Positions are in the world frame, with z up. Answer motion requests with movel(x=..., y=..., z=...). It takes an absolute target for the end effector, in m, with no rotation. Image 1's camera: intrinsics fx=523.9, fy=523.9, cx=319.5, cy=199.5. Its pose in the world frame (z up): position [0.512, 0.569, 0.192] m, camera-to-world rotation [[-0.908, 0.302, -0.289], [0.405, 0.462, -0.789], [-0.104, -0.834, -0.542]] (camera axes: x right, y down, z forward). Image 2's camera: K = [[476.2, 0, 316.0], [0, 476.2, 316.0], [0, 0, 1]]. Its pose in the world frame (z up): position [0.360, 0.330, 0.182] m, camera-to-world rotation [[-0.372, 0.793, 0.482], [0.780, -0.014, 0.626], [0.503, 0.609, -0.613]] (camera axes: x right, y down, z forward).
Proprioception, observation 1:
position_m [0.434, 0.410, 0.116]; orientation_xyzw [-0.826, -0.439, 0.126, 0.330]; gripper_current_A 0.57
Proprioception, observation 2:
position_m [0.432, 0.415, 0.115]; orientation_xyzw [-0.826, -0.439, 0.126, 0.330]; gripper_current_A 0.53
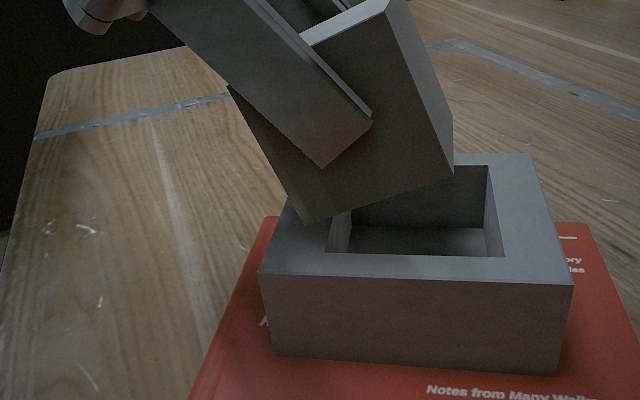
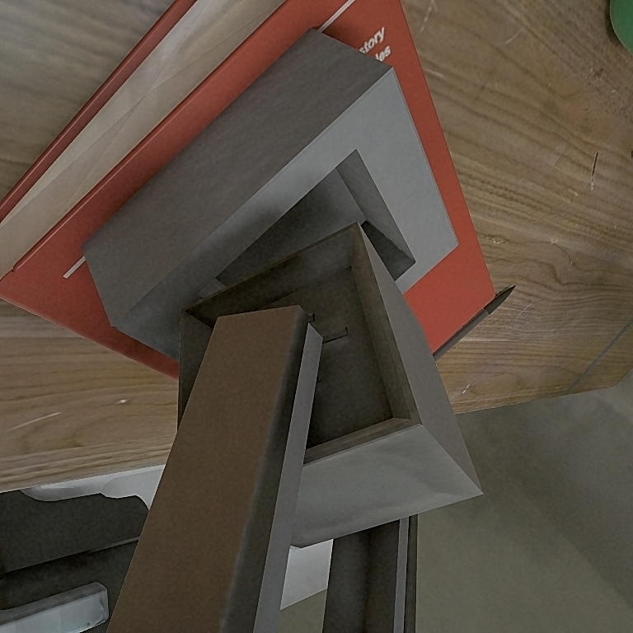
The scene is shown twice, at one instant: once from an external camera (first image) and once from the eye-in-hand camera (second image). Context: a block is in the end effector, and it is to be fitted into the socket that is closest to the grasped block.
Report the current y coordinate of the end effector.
0.415

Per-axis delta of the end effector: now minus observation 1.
[-0.002, 0.005, -0.001]

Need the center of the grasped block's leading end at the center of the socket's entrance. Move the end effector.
movel(x=0.425, y=0.425, z=0.101)

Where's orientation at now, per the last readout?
[-0.826, -0.439, 0.126, 0.330]
